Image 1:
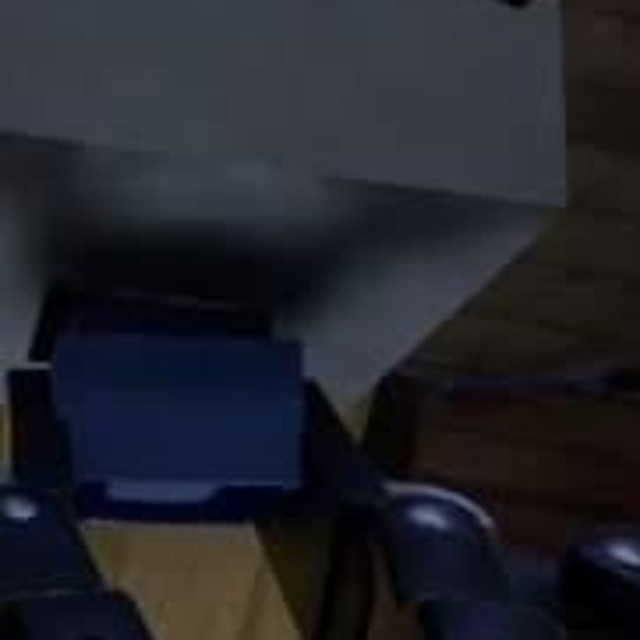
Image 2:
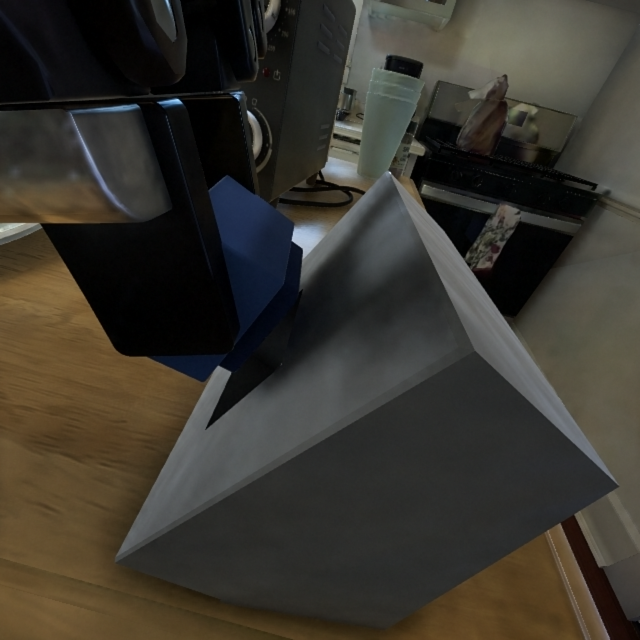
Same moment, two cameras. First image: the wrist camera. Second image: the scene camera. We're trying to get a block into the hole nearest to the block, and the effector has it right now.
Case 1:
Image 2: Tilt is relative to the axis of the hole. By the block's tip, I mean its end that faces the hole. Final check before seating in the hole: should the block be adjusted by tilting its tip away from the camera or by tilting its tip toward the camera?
It should be adjusted by tilting its tip 1.8° toward the camera.

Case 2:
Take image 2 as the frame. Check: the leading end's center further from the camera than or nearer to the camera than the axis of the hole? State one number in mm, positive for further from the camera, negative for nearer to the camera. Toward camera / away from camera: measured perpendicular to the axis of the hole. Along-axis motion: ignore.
-9.9

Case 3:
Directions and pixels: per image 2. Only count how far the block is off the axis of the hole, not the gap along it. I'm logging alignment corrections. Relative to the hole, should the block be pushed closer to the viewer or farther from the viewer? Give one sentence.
It should be pushed farther from the viewer.

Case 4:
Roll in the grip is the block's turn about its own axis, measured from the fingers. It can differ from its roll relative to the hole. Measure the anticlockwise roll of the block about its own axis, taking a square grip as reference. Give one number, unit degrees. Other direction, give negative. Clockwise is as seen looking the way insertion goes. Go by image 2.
+1.9

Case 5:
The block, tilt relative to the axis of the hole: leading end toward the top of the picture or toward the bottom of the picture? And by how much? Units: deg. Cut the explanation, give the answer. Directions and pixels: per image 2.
Up, 5.7 deg

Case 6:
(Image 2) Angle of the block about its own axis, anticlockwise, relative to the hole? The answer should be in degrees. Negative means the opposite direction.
+3.0

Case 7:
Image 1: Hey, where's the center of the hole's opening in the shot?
(141, 336)

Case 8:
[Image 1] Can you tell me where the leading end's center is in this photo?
(161, 339)

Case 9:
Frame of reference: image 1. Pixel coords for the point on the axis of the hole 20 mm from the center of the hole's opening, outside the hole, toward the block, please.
(132, 459)

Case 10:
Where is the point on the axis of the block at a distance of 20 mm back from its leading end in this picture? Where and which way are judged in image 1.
(162, 477)

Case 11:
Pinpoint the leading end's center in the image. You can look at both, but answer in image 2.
(270, 307)

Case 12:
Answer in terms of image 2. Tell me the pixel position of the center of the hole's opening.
(257, 354)

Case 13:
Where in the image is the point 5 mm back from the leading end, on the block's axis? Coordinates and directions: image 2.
(252, 297)

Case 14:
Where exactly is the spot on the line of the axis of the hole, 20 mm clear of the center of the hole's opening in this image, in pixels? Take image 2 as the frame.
(192, 311)

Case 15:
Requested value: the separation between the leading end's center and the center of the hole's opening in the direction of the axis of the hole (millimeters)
6.6 mm

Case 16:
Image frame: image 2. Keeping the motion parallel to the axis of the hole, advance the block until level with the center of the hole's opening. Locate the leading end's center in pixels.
(291, 323)

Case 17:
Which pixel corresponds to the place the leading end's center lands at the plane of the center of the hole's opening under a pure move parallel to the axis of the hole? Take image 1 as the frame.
(164, 296)
